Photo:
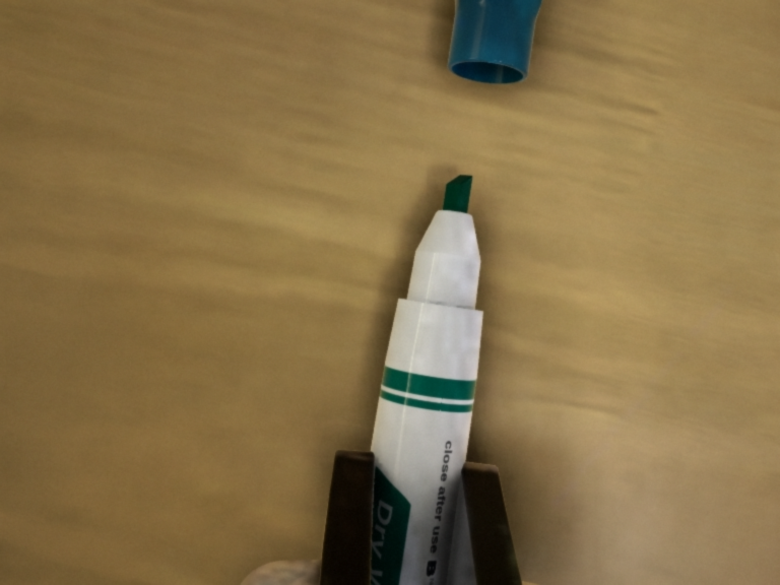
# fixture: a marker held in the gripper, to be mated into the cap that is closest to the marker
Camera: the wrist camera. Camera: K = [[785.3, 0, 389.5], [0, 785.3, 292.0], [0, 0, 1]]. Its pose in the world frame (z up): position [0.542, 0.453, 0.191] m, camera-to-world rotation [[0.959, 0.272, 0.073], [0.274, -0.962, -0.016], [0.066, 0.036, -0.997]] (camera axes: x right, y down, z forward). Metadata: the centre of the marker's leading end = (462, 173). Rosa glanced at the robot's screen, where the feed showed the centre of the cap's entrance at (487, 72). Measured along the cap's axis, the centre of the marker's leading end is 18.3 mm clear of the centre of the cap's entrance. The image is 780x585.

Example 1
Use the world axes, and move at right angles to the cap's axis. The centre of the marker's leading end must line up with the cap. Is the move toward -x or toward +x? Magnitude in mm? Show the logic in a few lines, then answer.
Move to the right ≈ 1.7 mm, along [0.98, 0.13, 0.15]
Move away from the viewer ≈ -2.1 mm, along [0.15, 0.01, -0.99]
x: 1.7 × 0.98 + -2.1 × 0.15 = 1.4 mm
=> +x, 1.4 mm

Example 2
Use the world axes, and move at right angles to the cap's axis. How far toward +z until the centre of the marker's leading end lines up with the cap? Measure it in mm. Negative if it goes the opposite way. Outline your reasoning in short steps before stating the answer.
Move to the right ≈ 1.7 mm, along [0.98, 0.13, 0.15]
Move away from the viewer ≈ -2.1 mm, along [0.15, 0.01, -0.99]
z: 1.7 × 0.15 + -2.1 × -0.99 = 2.3 mm
=> +2.3

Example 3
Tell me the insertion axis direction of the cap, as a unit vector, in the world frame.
[-0.13, 0.99, -0.01]

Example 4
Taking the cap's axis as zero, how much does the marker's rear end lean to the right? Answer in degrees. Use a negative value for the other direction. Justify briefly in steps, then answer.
Leading end at (462, 173)
50 mm back along its center line: (422, 441)
If it were straight, that would be at (423, 441)
The difference has a component of 1.5 px to the left
At about 5.43 px/mm, that's 1.5 / 5.43 = 0.3 mm
Its rear end leans asin(0.3 / 50) = 0° that way
=> 0

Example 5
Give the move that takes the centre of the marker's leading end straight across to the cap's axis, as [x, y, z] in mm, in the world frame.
[1.4, 0.2, 2.4]

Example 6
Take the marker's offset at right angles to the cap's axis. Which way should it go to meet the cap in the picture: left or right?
Right

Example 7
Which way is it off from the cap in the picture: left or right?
Left

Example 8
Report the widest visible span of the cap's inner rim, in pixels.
72 px

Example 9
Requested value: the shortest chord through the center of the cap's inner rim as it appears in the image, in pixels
20 px

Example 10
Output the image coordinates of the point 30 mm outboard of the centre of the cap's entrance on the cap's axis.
(463, 236)

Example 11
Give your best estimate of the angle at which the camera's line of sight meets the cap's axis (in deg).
74°

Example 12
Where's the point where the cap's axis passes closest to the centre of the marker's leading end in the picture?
(472, 173)

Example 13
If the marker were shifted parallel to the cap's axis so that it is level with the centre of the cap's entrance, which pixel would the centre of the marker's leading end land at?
(477, 74)
